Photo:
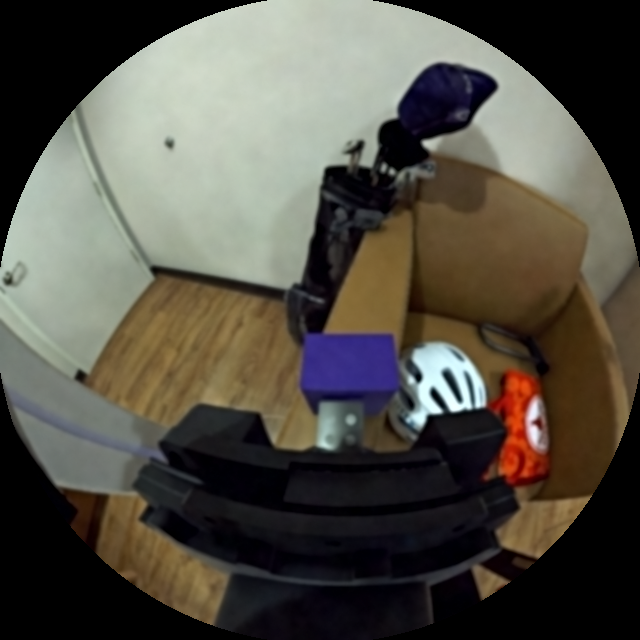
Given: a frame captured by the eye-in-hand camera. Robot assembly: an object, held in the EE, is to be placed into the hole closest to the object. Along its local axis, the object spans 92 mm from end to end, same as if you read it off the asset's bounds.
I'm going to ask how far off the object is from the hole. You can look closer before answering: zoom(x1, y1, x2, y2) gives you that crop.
zoom(280, 360, 380, 460)
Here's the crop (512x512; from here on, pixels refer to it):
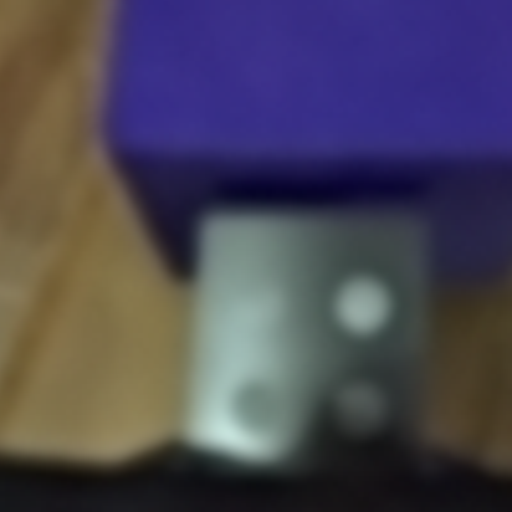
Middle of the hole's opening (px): (320,188)
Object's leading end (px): (314,217)
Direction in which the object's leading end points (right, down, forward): [0.06, -0.80, 0.59]
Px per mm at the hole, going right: 6.6
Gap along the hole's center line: 5.8 mm
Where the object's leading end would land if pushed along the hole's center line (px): (315,180)
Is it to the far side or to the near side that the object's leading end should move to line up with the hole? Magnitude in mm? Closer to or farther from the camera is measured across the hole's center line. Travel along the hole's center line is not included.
Unclear from this view: probably between 2.0 mm to the far side and 14.0 mm to the far side. I'd look again from closer, or from another side.
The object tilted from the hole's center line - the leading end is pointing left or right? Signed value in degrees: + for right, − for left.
0
